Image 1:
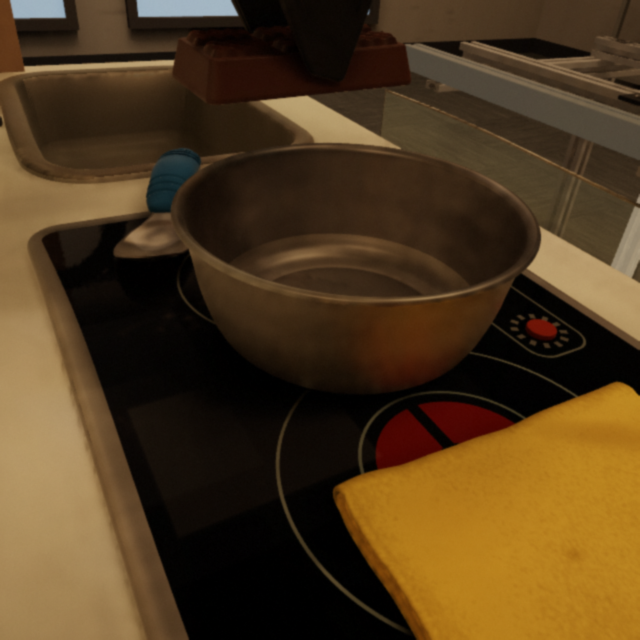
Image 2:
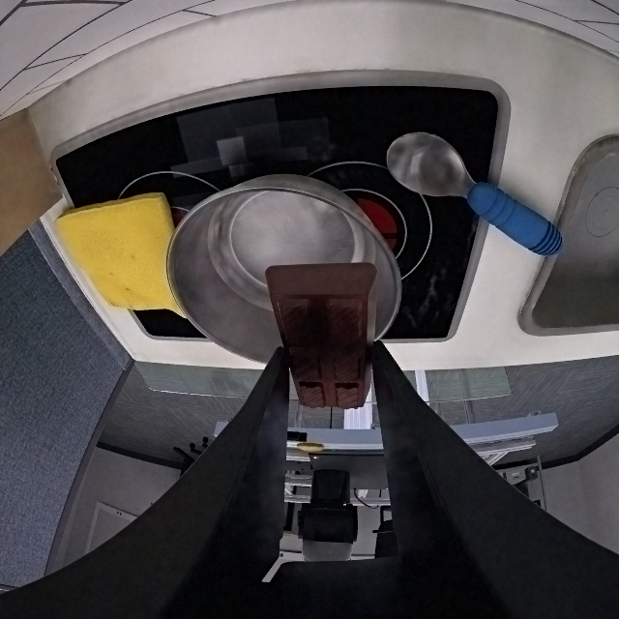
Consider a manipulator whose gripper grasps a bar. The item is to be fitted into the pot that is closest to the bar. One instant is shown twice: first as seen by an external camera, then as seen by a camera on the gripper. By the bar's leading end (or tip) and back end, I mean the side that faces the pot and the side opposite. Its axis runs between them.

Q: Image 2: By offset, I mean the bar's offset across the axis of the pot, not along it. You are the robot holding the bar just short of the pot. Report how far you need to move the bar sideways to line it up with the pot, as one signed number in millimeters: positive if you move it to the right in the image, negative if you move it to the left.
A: -23 mm
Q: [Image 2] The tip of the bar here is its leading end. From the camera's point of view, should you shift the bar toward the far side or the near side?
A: The far side
